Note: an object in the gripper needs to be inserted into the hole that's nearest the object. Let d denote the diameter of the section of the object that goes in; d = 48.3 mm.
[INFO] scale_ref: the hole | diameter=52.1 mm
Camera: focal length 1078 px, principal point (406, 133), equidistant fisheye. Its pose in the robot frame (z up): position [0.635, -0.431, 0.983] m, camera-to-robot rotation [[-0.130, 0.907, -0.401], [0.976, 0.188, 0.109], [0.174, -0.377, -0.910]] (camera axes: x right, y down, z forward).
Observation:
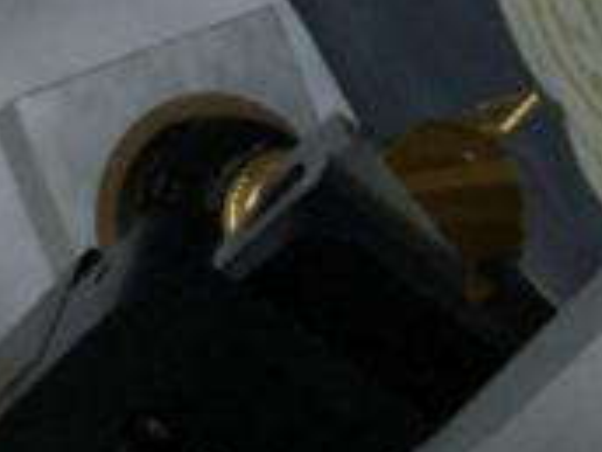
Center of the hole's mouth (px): (218, 219)
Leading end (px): (236, 218)
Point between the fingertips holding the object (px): (392, 192)
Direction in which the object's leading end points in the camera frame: [-0.49, 0.07, 0.87]
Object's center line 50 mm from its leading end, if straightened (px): (335, 203)
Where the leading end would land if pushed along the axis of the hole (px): (218, 220)
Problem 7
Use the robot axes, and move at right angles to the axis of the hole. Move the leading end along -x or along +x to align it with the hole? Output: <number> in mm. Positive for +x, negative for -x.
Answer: 0
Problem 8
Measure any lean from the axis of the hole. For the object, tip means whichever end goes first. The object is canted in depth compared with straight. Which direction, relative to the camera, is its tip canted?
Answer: Away from the camera
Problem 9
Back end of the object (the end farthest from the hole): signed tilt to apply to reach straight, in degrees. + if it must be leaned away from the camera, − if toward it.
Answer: 3.0°
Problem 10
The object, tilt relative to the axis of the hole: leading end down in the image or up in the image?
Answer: Up
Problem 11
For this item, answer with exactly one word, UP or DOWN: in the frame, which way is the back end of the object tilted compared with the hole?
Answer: DOWN
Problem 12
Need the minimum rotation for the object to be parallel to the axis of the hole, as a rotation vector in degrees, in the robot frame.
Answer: [-1, -4, 2]
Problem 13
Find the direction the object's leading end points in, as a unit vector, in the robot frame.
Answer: [-0.22, -0.37, -0.90]
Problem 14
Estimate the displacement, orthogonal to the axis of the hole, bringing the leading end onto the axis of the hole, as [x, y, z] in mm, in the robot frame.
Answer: [-0.3, 0.0, 0.1]
